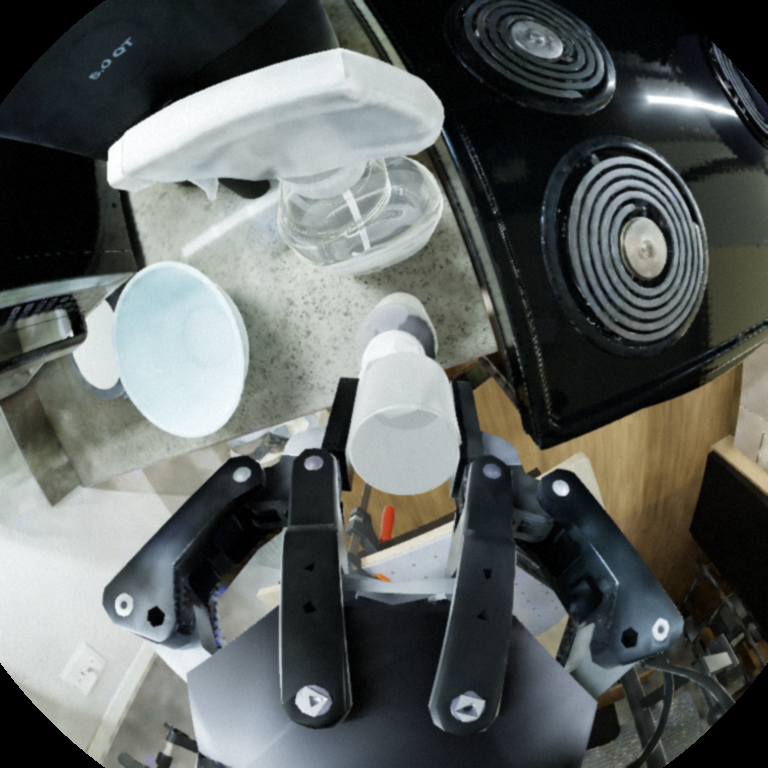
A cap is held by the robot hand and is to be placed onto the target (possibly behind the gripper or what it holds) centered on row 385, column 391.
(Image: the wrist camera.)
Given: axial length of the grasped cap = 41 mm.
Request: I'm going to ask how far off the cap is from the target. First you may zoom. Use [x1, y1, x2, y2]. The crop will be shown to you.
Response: [330, 330, 500, 500]
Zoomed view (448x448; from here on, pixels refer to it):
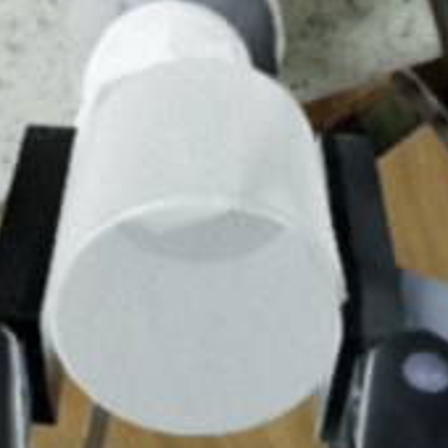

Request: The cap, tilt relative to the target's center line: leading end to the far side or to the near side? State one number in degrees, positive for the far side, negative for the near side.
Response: -5

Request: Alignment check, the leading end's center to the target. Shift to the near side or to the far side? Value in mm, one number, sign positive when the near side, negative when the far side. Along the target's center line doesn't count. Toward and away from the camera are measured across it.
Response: 1.5

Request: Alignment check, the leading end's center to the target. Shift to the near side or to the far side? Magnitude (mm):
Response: 1.5 mm to the near side

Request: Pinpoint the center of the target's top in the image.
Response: x=162, y=146

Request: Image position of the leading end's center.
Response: x=199, y=169

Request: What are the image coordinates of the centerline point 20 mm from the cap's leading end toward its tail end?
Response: x=198, y=235

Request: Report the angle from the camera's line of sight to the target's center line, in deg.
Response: 20

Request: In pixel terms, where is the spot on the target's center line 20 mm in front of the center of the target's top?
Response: x=155, y=197

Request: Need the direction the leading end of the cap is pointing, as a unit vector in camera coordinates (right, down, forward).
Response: [0.07, -0.41, 0.91]

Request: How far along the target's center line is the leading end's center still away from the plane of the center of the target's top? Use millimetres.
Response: 4.4 mm

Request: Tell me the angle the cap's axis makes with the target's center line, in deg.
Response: 5
